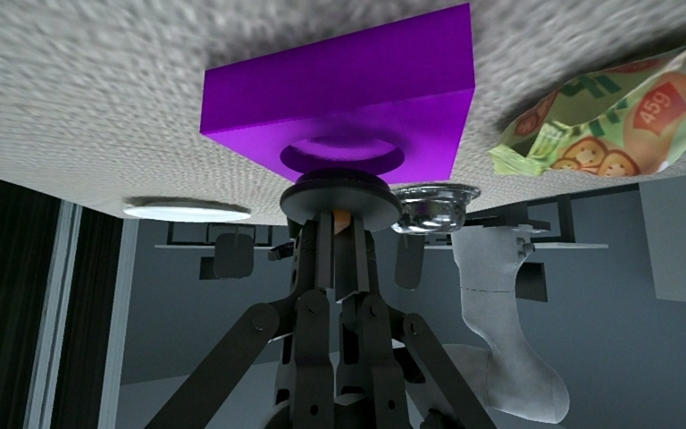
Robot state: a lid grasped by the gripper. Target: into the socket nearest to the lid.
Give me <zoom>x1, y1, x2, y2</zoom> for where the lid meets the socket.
<zoom>250, 20, 490, 260</zoom>
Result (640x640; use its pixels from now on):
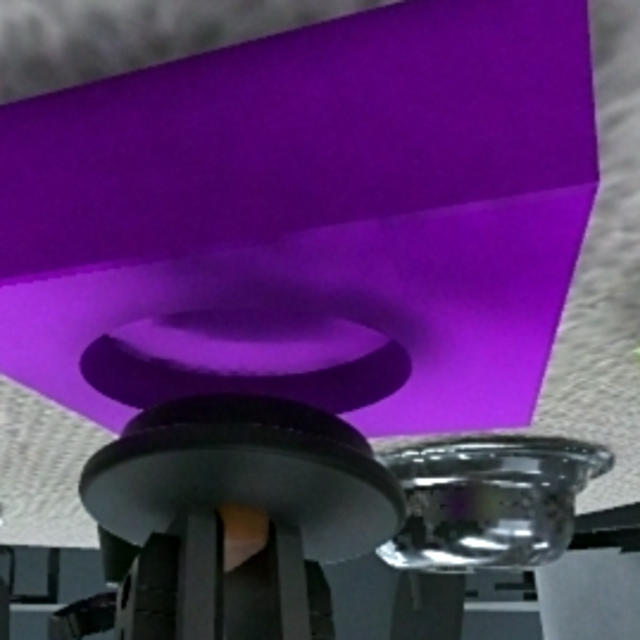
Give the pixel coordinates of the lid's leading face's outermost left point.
(120, 450)
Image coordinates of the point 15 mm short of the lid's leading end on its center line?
(240, 532)
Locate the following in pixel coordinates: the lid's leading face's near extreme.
(249, 392)
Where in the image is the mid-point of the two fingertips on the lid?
(224, 571)
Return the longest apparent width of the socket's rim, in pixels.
331 px
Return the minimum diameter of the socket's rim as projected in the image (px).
115 px
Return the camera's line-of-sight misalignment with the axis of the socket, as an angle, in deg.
71°
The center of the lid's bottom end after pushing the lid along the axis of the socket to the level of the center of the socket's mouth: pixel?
(246, 380)
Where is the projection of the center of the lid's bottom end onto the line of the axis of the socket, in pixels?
(245, 457)
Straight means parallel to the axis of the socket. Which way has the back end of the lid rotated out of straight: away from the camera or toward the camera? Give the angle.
Toward the camera, 13°
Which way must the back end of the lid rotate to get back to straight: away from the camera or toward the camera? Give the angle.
Away from the camera, 13°
